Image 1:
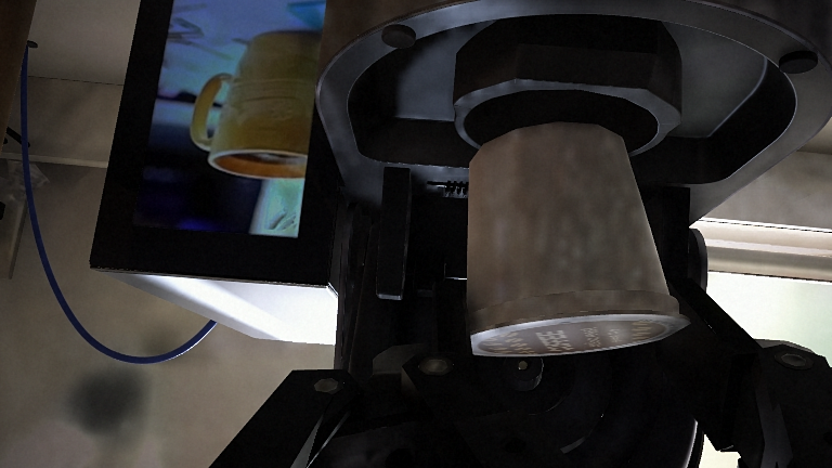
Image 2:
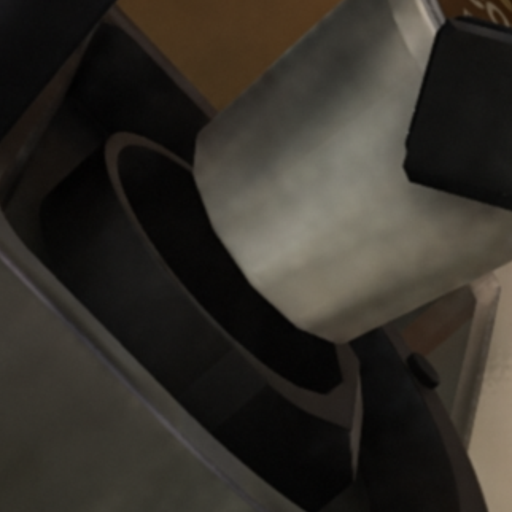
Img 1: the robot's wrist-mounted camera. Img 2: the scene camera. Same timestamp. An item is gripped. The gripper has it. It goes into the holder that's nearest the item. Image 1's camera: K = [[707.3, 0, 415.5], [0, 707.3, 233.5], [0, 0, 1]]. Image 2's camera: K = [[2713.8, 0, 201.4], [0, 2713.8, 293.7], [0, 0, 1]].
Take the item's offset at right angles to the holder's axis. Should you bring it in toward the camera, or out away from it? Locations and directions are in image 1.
Out away from it

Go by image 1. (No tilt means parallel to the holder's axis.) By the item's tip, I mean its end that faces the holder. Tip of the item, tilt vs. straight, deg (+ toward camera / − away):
-2°

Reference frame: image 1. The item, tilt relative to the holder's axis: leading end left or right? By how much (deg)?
Left, 9°
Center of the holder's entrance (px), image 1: (558,128)
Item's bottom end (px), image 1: (546,155)
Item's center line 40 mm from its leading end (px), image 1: (567,319)
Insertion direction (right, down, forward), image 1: [0.08, -0.97, 0.24]
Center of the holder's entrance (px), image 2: (229,269)
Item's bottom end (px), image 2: (276,236)
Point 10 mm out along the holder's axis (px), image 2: (281,225)
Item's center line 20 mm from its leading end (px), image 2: (385,159)
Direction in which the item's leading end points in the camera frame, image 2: [-0.74, 0.52, 0.42]
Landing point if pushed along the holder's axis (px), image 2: (238,269)
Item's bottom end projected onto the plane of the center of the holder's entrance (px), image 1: (547,125)

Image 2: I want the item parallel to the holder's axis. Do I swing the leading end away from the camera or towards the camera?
Towards

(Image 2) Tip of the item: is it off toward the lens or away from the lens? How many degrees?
Away from the lens, 7°
